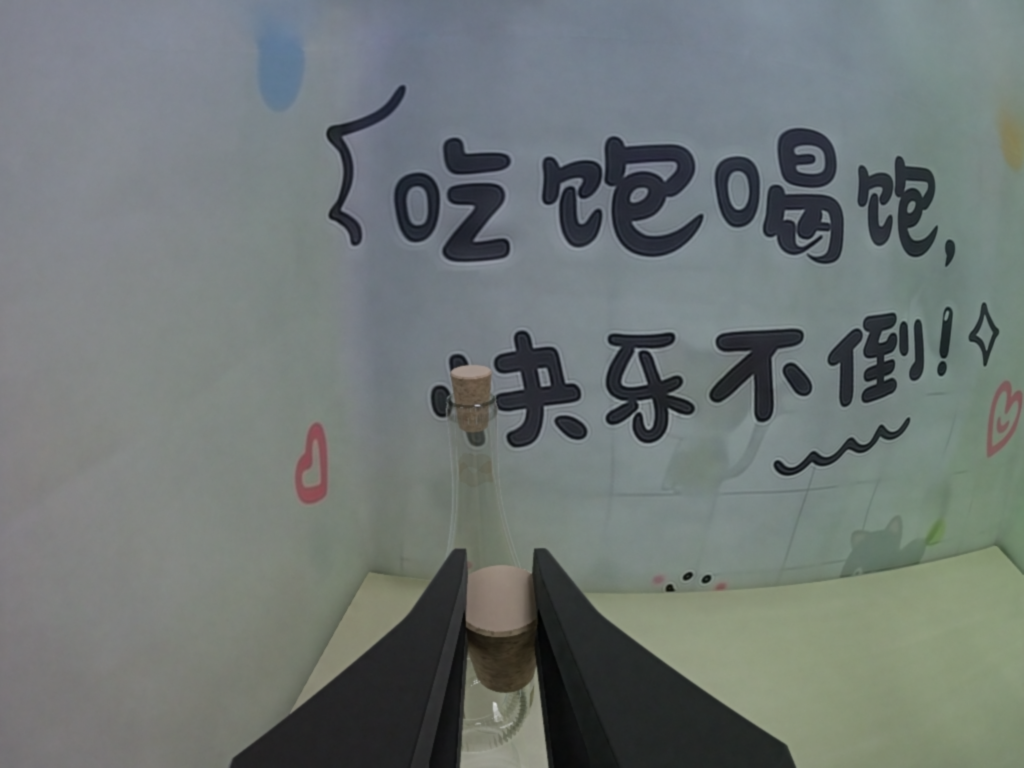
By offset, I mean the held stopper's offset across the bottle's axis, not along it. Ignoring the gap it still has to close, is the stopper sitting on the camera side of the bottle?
No
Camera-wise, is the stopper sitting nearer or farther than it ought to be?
farther
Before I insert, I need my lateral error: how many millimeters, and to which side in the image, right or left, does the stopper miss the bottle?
10.4 mm, right
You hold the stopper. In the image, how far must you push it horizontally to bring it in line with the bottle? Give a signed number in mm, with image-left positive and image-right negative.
+10.4 mm
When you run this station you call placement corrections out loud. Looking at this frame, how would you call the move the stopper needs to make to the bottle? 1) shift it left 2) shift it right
1
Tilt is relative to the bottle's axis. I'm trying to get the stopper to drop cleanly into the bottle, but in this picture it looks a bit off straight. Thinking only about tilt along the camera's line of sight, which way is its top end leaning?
Toward the camera
